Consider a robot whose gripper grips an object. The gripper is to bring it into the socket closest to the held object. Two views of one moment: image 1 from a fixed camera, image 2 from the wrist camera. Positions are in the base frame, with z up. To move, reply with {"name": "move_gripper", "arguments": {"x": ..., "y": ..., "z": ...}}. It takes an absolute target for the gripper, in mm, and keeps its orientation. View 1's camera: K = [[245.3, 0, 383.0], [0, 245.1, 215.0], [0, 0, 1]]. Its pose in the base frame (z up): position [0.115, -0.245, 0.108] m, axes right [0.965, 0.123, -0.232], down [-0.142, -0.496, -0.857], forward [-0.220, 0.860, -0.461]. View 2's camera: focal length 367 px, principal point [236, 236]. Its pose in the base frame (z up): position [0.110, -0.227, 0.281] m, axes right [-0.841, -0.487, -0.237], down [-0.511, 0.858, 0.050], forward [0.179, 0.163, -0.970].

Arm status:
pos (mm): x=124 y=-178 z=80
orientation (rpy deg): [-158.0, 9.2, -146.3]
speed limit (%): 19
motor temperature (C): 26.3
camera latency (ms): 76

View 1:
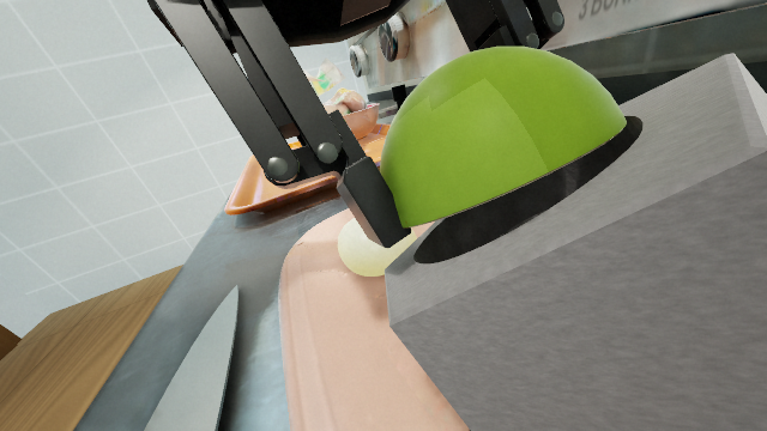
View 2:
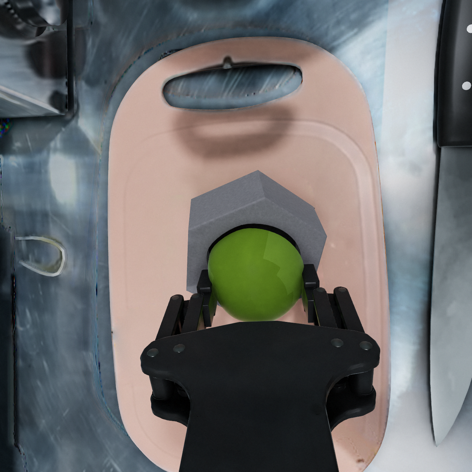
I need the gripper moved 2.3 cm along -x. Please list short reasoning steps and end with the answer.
Now at x=124 y=-178 z=80
Move by x=-23 y=0 z=0
x: 124 - 23 = 101
y: -178 + 0 = -178
z: 80 + 0 = 80
Final answer: {"name": "move_gripper", "arguments": {"x": 101, "y": -178, "z": 80}}
